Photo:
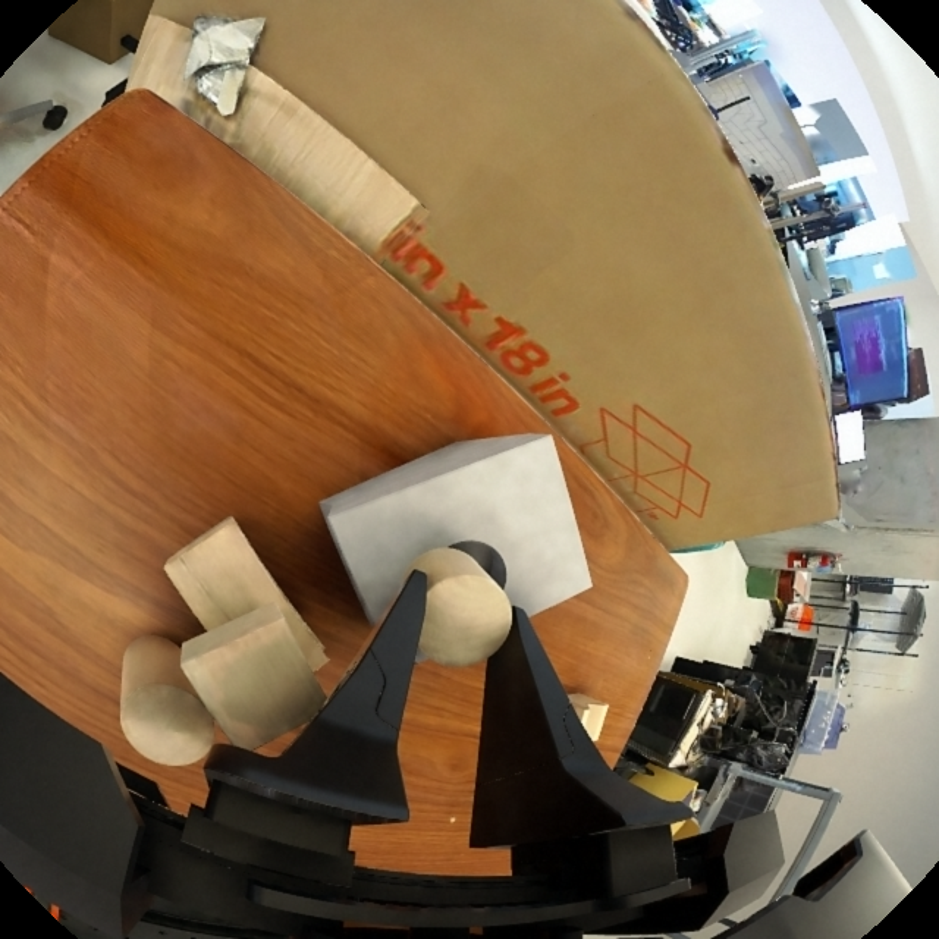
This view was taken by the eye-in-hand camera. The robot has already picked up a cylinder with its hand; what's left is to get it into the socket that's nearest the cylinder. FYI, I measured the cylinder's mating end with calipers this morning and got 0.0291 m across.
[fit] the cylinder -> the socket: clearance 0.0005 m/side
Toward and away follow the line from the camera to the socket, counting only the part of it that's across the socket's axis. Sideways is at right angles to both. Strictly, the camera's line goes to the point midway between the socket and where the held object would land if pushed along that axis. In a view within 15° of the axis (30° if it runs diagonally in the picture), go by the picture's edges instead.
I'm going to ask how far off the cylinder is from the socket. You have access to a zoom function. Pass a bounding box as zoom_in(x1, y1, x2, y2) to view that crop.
zoom_in(310, 410, 570, 670)
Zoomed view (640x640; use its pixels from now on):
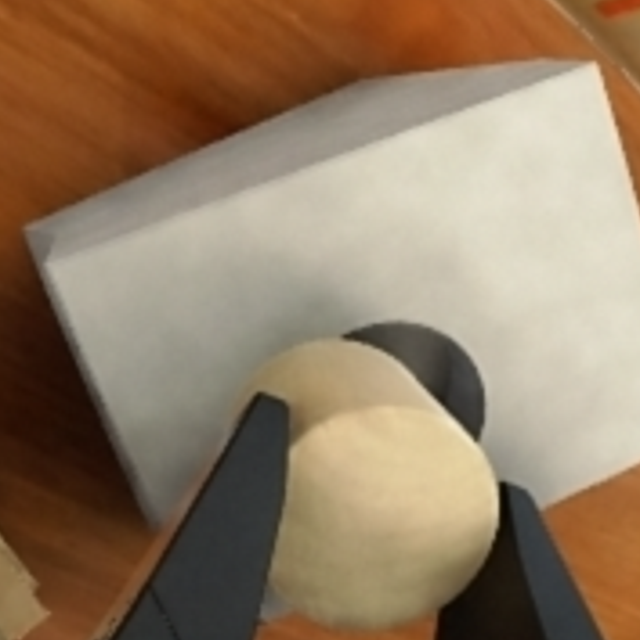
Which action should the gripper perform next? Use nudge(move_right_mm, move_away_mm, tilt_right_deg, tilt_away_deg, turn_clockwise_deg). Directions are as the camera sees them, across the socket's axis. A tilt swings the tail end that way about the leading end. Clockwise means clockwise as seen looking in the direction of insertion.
nudge(9.1, 5.7, -2, 1, 0)
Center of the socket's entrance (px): (389,417)
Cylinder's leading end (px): (329,436)
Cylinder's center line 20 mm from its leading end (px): (361,490)
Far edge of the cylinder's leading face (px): (376,513)
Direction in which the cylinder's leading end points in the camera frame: [-0.26, -0.07, 0.96]
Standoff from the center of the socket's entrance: 8 mm
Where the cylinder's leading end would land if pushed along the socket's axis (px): (319,417)
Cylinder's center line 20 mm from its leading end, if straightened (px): (358,494)
